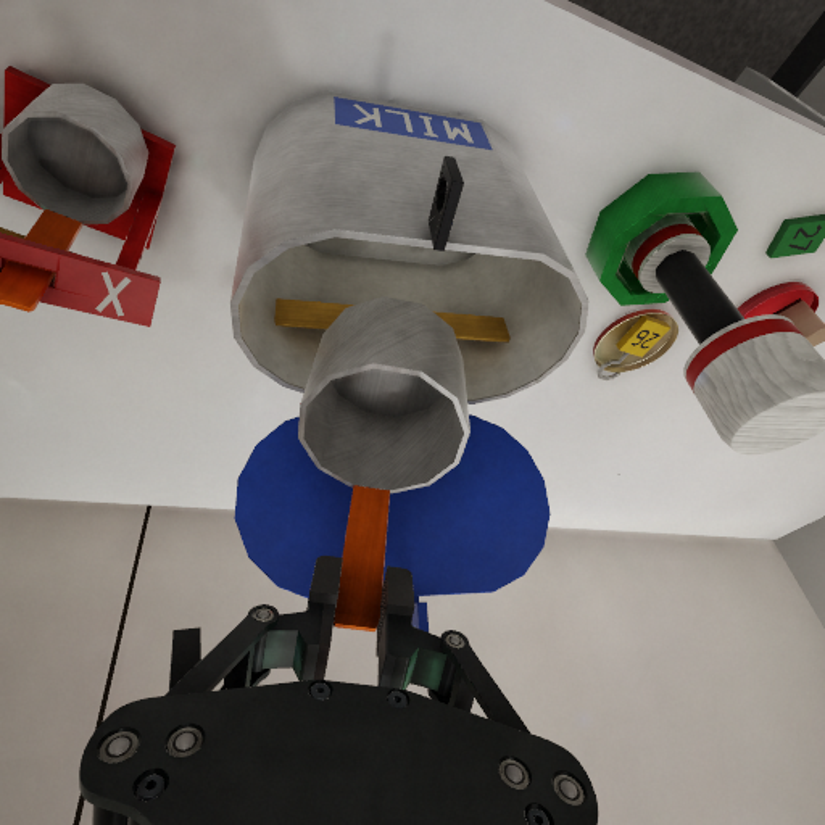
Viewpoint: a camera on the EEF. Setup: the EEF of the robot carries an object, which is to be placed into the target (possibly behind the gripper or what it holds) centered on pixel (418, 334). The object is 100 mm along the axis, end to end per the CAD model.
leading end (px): [390, 362]
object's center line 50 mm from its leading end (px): [382, 443]
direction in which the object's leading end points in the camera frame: [0.02, -0.63, 0.78]
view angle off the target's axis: 44°
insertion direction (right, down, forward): [-0.11, -0.79, 0.60]
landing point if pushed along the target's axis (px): [388, 344]
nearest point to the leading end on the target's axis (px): [421, 352]
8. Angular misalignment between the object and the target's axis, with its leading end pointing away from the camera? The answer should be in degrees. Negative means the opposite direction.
14
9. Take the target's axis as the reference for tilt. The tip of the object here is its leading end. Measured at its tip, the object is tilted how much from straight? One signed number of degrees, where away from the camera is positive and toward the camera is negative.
+14°
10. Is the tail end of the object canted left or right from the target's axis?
left
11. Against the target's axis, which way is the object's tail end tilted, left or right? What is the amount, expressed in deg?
left, 7°
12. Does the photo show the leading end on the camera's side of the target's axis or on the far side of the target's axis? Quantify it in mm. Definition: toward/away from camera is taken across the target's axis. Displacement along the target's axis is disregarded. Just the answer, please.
far side, 3.3 mm
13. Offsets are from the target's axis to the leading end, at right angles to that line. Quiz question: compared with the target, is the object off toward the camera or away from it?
Away from it
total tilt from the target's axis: 16°
